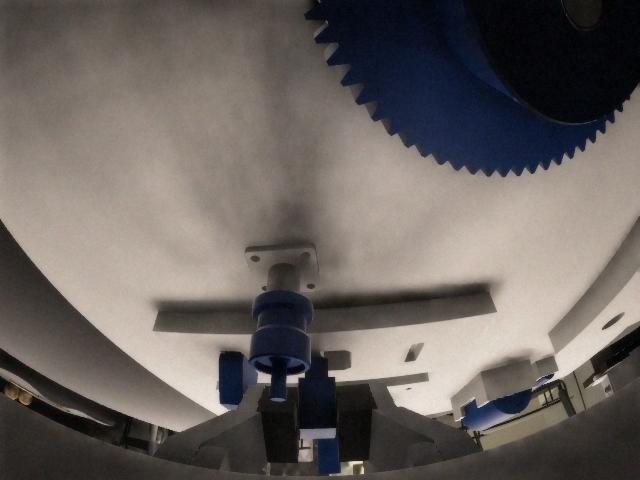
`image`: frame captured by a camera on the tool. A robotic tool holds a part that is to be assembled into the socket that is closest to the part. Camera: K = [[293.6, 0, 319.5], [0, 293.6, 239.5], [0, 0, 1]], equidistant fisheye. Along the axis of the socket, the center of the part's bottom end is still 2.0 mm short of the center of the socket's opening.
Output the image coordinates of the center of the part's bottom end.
(316, 365)

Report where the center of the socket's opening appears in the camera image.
(336, 361)

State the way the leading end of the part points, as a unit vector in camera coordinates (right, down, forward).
[-0.02, -0.68, 0.73]

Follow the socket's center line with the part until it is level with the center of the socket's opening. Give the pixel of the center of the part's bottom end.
(316, 360)

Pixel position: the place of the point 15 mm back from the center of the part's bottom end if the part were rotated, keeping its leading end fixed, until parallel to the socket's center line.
(316, 405)

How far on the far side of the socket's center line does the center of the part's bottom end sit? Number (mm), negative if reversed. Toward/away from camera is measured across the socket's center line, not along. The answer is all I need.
-1.5

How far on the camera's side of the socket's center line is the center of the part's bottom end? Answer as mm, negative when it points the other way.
1.5

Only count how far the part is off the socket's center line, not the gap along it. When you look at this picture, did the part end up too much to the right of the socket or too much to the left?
left

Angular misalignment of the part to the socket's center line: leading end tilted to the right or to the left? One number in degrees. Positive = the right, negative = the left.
0

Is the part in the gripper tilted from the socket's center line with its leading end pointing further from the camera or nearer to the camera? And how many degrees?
2 degrees further

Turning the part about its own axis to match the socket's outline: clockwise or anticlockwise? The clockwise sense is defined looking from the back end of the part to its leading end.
Anticlockwise

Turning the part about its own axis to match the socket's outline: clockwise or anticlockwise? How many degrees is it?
5 degrees anticlockwise

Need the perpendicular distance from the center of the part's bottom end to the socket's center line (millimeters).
7.6
